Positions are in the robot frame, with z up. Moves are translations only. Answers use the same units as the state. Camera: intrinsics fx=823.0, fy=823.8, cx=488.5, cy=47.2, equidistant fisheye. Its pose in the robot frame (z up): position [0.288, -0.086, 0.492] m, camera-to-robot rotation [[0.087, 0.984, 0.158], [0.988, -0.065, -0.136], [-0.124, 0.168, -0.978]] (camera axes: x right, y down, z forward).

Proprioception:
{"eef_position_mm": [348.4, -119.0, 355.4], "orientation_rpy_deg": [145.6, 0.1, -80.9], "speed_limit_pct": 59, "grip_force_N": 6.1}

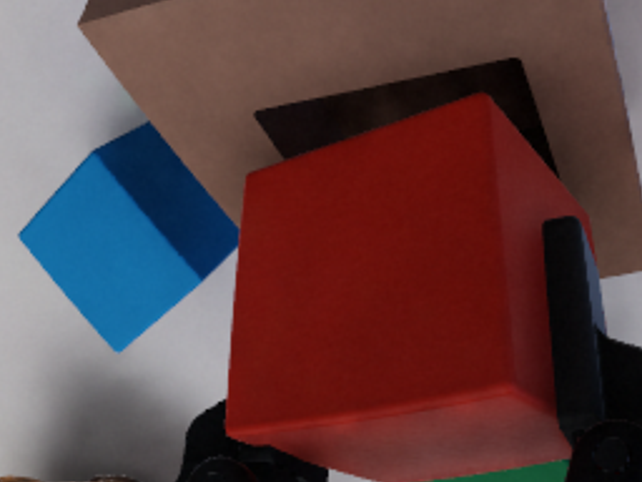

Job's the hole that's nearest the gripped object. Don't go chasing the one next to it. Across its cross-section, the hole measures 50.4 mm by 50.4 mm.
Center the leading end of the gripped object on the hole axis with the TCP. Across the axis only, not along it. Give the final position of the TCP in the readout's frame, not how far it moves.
[348.3, -119.5, 355.5]
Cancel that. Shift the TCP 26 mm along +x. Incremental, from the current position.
[26.0, 0.0, 0.0]
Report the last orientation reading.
[145.6, 0.1, -80.9]
